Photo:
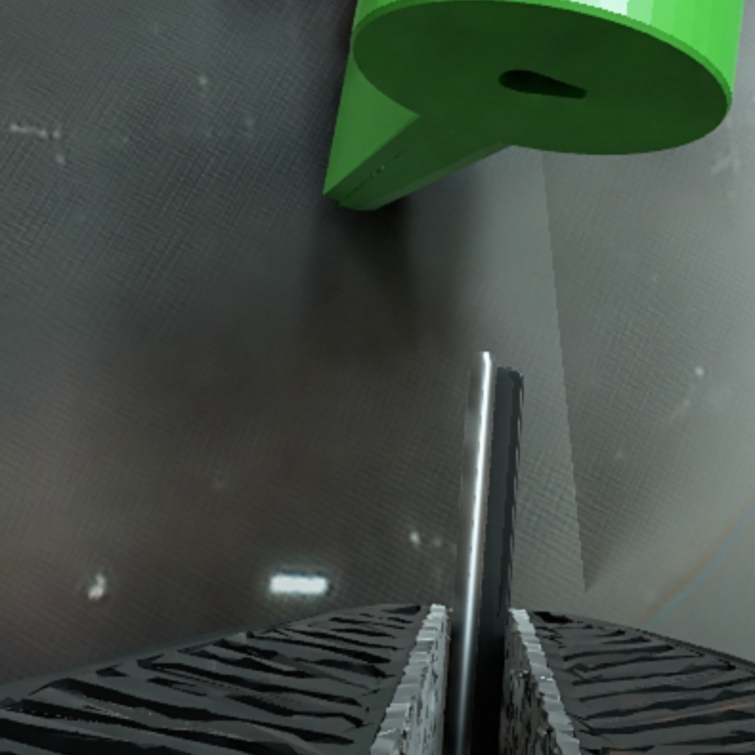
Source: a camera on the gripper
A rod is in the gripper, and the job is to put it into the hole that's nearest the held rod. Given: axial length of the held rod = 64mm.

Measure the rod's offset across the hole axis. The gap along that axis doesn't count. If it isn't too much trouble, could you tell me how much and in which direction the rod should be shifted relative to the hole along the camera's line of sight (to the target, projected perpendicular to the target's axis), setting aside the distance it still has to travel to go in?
1.6 mm toward the camera
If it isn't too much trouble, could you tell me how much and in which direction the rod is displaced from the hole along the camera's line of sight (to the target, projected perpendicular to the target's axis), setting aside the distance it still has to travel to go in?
1.6 mm away from the camera
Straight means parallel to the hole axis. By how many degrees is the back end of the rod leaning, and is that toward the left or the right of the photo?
5°, toward the right.
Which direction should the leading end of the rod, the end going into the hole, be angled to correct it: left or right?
right
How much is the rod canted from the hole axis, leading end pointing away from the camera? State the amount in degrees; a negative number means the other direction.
1
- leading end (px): (497, 355)
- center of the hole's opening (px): (541, 87)
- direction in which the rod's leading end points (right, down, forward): [0.05, -0.98, 0.21]
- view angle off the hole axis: 68°
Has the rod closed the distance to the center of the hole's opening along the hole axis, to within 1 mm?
no
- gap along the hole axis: 25.5 mm
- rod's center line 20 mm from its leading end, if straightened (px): (463, 577)
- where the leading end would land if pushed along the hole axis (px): (538, 93)
